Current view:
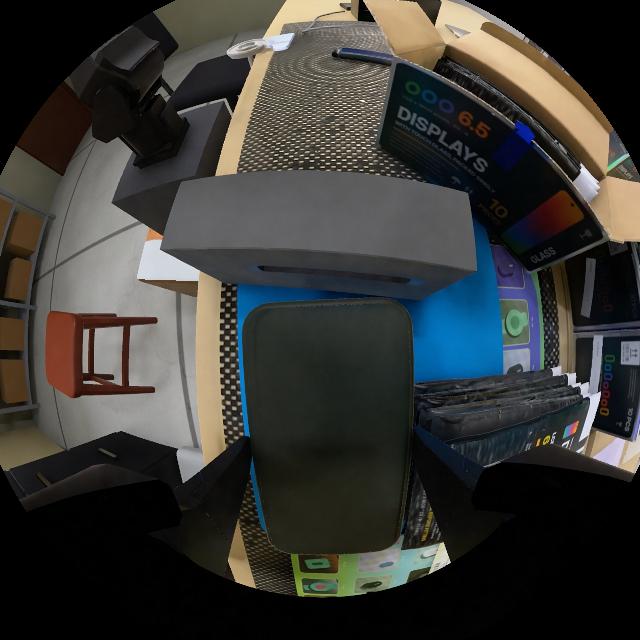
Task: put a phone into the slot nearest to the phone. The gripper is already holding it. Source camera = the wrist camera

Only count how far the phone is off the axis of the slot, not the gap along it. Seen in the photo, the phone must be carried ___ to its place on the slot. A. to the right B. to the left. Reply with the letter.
A
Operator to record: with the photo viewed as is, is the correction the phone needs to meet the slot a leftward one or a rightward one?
Rightward
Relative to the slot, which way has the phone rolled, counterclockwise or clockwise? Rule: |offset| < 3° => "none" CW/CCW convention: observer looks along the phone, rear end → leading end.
none
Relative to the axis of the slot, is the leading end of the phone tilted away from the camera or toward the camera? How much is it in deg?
Toward, 1.1°
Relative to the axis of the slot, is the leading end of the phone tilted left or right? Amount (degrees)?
Left, 8.2°
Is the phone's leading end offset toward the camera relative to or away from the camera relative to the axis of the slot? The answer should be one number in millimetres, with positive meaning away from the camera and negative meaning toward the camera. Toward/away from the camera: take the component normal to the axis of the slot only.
-10.5
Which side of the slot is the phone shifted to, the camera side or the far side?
The camera side, 10.5 mm.
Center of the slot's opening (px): x=333, y=273
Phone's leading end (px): x=325, y=300
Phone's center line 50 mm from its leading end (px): x=329, y=404
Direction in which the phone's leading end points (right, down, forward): [-0.04, -1.00, 0.06]
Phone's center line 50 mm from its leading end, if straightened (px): x=314, y=404
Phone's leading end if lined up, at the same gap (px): x=330, y=303
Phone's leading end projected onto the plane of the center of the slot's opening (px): x=329, y=266
